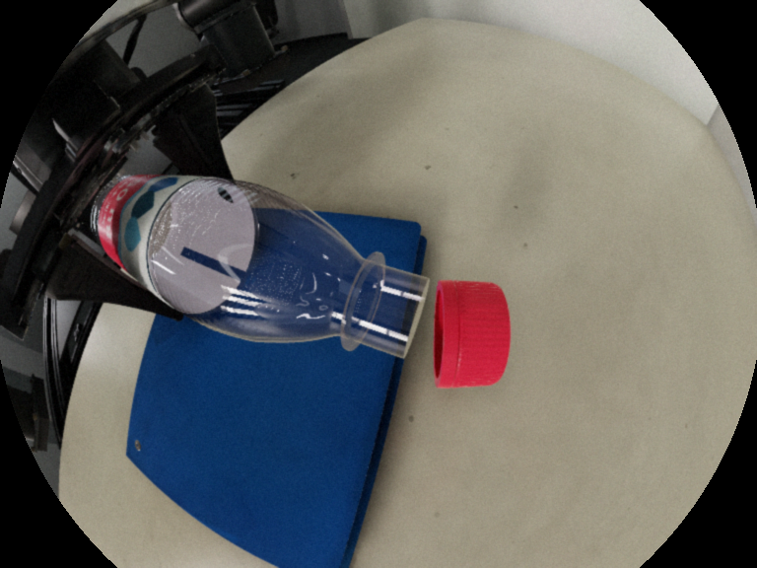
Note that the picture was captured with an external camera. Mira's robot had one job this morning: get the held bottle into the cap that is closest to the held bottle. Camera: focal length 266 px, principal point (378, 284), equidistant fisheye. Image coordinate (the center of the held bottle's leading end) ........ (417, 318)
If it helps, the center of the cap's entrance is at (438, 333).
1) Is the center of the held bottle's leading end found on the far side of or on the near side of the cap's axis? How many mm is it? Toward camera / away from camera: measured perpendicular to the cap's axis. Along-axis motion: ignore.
Unclear from this view: probably between 2.0 mm to the near side and 11.0 mm to the far side. I'd look again from closer, or from another side.
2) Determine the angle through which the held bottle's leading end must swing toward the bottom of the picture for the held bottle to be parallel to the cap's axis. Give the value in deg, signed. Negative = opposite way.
-17
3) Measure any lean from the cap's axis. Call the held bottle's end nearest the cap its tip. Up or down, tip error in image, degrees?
Down 17°
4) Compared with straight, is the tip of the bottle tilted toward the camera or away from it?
The tip is tilted 4° toward the camera.
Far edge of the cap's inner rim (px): (434, 332)
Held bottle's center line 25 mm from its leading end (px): (342, 294)
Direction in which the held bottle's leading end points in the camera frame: [0.93, 0.28, -0.24]
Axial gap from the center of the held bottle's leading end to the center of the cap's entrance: 6.2 mm
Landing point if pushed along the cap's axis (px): (437, 319)
